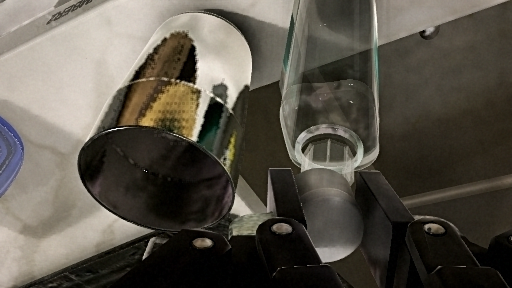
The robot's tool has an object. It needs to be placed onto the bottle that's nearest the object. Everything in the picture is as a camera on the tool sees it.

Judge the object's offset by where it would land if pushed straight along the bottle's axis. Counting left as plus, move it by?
-2.8 mm

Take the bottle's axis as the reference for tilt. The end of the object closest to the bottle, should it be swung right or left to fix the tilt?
It should be swung right.

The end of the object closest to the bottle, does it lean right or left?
It leans left.

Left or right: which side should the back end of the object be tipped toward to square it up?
Left

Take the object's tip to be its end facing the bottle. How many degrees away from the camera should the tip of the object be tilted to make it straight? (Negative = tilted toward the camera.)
-20°

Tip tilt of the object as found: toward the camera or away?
As found, the tip is tilted 20° away from the camera.

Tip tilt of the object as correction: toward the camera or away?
As correction, the tip should be tilted 20° toward the camera.

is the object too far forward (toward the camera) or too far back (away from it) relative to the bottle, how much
too far forward, 1.7 mm

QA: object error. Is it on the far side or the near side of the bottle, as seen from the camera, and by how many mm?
Near side, 1.7 mm
